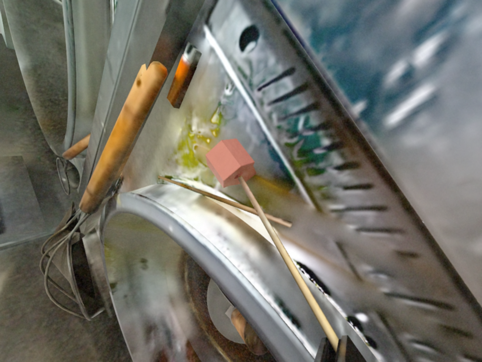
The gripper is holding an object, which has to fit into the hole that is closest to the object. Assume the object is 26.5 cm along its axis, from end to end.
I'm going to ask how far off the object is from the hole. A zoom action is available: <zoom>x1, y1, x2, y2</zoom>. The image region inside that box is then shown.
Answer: <zoom>210, 130, 310, 230</zoom>
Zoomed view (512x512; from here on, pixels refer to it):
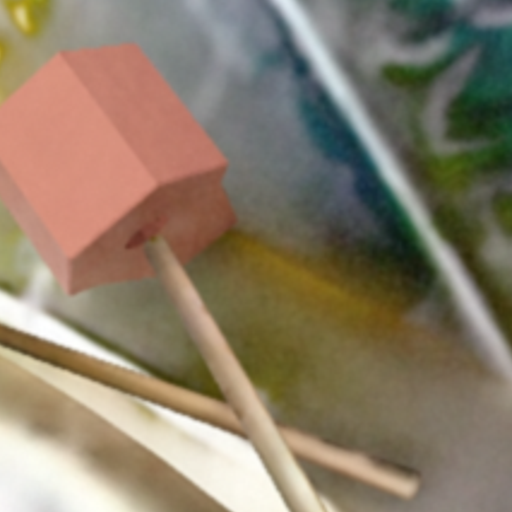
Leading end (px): (152, 240)
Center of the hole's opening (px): (147, 232)
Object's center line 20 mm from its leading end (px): (203, 330)
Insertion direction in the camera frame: [-0.57, -0.78, 0.24]
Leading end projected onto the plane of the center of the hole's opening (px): (146, 233)
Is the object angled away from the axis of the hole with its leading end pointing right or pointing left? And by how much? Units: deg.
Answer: 6 degrees right
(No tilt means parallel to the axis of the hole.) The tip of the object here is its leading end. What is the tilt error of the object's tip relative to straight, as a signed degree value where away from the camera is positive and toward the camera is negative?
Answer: +11°
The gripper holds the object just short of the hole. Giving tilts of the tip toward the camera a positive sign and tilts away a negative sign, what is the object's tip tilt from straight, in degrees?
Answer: -11°
